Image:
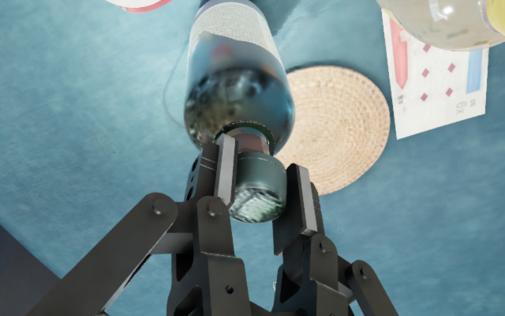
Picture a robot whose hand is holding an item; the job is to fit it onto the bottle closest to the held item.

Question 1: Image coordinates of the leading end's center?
[254, 172]
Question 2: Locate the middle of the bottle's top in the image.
[246, 168]
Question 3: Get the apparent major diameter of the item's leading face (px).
65 px
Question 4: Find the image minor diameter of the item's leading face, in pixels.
41 px
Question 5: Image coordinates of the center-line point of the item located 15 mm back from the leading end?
[251, 200]
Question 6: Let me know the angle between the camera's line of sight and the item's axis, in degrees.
51°
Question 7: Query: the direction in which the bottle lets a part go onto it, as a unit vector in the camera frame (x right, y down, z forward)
[-0.08, -0.58, 0.81]
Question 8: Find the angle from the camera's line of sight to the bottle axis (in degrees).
37°
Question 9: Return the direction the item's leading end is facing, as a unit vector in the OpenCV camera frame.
[0.06, -0.75, 0.66]
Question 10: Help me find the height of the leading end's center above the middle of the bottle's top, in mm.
7.6 mm
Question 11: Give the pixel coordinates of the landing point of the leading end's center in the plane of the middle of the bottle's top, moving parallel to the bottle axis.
[252, 162]
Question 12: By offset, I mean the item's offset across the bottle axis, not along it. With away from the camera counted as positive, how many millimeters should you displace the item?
3.1 mm
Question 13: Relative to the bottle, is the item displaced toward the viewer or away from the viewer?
Toward the viewer
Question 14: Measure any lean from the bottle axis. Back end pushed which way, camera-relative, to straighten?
Toward the camera.
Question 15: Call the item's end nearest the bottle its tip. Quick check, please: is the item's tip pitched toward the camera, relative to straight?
Yes
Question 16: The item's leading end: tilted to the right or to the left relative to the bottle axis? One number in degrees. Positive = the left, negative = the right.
-10
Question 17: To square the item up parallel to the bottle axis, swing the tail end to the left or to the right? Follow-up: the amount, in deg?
Right, 10°
